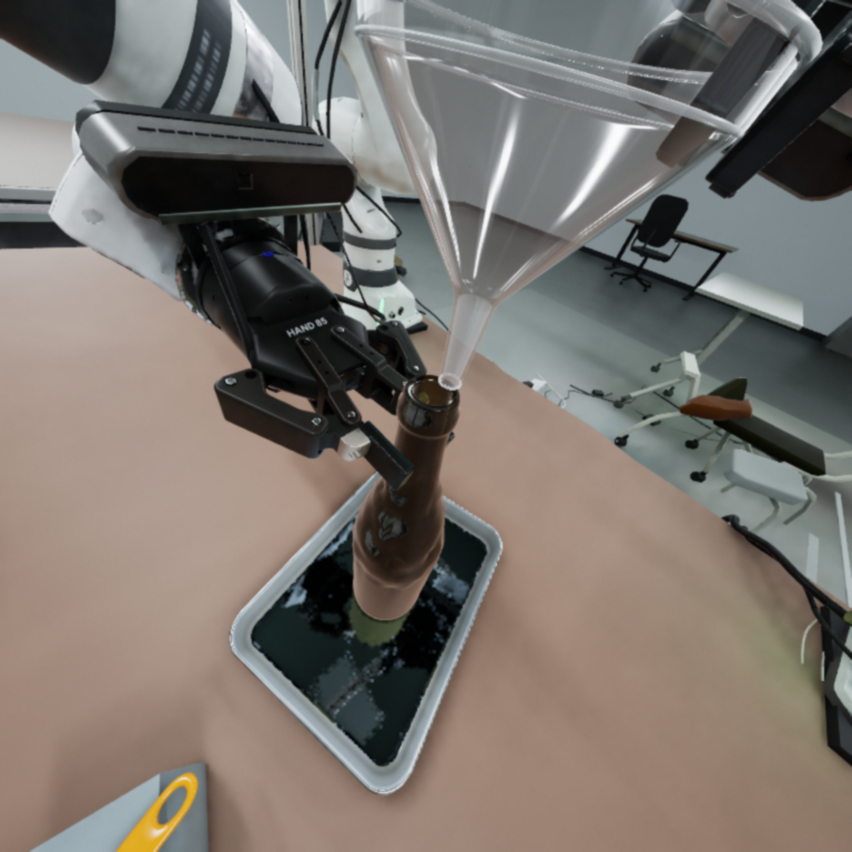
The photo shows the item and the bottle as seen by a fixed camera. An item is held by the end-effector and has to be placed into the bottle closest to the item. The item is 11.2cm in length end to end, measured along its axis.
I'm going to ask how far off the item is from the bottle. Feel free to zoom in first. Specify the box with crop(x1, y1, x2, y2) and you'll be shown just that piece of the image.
crop(380, 300, 500, 420)
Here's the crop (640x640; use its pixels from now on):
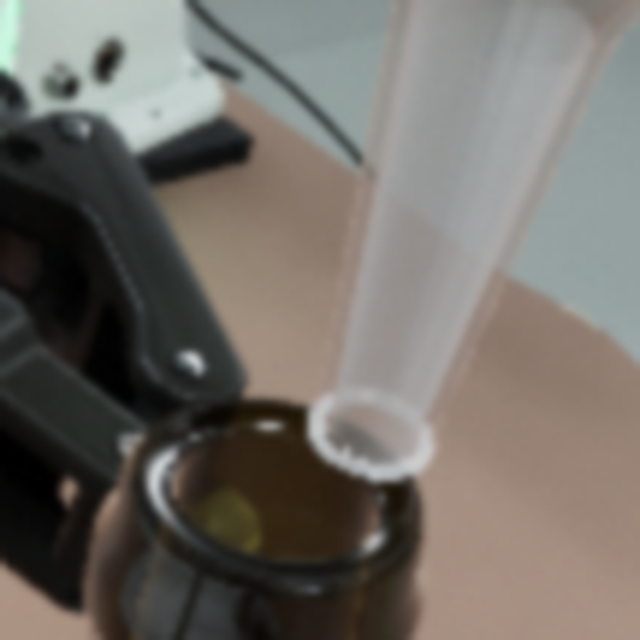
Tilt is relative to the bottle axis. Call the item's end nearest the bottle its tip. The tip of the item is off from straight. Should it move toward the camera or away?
toward
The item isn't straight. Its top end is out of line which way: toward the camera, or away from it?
toward
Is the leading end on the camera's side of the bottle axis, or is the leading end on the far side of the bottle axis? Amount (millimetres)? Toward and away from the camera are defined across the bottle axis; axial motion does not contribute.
8 mm to the far side
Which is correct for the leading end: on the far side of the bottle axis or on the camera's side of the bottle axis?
Far side
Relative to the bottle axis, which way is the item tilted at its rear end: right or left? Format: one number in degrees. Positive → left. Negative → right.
-1
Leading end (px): (368, 439)
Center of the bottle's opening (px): (278, 486)
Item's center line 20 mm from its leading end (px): (423, 266)
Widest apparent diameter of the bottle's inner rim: 215 px
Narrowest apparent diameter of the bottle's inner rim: 130 px
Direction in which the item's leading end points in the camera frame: [-0.18, 0.64, 0.74]
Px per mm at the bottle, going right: 10.7
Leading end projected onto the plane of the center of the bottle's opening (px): (363, 459)
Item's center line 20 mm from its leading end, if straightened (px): (421, 256)
